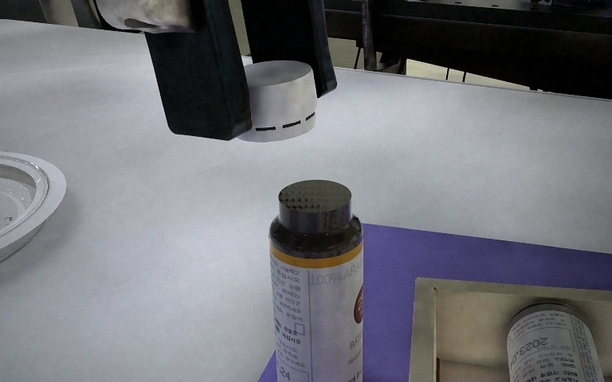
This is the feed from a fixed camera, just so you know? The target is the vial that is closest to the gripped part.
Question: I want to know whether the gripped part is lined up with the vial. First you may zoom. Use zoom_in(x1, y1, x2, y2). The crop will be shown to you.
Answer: zoom_in(200, 20, 430, 250)
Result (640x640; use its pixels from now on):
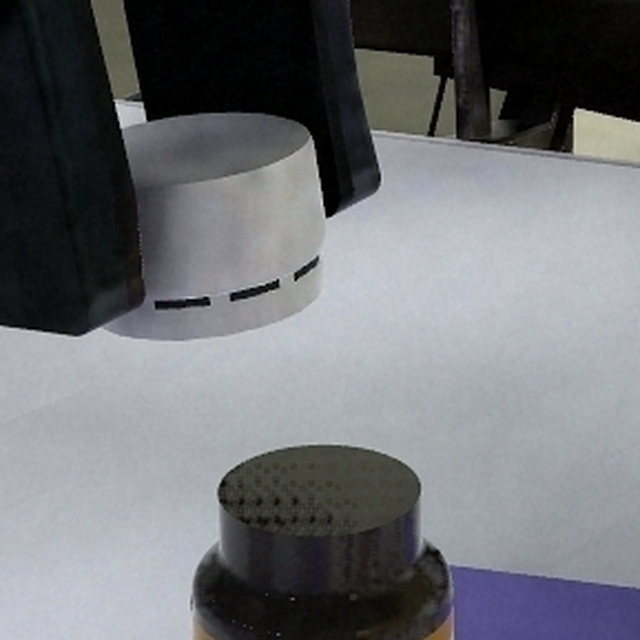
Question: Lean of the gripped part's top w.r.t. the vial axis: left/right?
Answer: Left
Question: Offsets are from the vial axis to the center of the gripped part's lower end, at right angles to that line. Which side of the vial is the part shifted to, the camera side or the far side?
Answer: The far side, 3.5 mm.
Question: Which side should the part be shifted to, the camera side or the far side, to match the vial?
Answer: The camera side, 3.5 mm.
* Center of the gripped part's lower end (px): [206, 296]
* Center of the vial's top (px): [319, 487]
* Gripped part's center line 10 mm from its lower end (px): [191, 186]
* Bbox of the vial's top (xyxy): [217, 444, 421, 535]
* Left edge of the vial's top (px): [216, 492]
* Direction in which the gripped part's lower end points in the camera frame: [0.11, 0.90, 0.43]
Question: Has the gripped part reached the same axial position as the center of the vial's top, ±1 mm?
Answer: No
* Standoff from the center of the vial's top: 17.3 mm
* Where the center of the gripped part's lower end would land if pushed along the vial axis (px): [217, 475]
